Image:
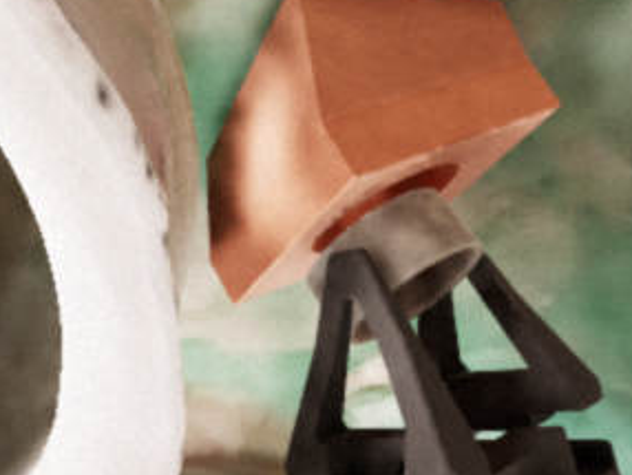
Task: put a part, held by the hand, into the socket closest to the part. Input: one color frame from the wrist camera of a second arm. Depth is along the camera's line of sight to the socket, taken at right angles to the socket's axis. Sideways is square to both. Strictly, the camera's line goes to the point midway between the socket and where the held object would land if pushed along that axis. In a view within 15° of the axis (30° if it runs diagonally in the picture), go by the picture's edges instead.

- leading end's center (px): [371, 239]
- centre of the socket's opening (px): [385, 209]
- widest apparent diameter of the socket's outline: 169 px
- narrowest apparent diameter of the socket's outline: 34 px
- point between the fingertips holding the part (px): [395, 234]
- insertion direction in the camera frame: [-0.44, -0.81, 0.39]
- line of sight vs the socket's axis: 78°
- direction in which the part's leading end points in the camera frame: [-0.49, -0.73, 0.48]
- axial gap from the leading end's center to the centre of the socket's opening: 0.9 cm
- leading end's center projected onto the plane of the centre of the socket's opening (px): [358, 218]
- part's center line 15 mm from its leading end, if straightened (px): [393, 275]

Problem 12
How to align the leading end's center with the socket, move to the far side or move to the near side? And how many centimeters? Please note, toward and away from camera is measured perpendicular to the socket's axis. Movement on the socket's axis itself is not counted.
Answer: Unclear from this view: somewhere between 0.1 cm to the far side and 1.8 cm to the far side. A closer look or another angle would help.

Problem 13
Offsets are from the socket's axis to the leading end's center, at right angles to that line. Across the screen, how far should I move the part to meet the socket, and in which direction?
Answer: 10 mm to the right

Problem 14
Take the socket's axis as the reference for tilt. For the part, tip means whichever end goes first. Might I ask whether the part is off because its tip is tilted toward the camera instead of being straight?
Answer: No

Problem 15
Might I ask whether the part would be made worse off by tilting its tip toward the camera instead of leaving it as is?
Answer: No

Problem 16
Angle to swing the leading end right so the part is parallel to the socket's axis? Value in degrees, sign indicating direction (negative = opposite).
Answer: +6

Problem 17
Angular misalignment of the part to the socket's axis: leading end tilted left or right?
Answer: left
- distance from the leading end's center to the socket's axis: 1.5 cm
